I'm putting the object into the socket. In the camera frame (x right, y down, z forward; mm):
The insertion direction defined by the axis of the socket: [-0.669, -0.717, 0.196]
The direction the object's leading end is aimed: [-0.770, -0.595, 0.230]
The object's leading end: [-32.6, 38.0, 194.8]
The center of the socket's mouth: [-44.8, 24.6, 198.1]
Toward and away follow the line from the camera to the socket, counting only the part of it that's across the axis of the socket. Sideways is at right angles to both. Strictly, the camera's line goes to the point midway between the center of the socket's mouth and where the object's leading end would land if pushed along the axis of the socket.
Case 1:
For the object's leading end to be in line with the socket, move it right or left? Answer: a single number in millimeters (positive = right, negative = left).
0.2

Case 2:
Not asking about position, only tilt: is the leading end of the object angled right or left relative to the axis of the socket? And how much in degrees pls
Left, 8°

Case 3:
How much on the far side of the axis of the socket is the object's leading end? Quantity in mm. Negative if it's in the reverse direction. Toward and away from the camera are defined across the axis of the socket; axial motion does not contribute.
0.3

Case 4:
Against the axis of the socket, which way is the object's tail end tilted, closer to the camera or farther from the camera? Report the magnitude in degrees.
Closer, 4°
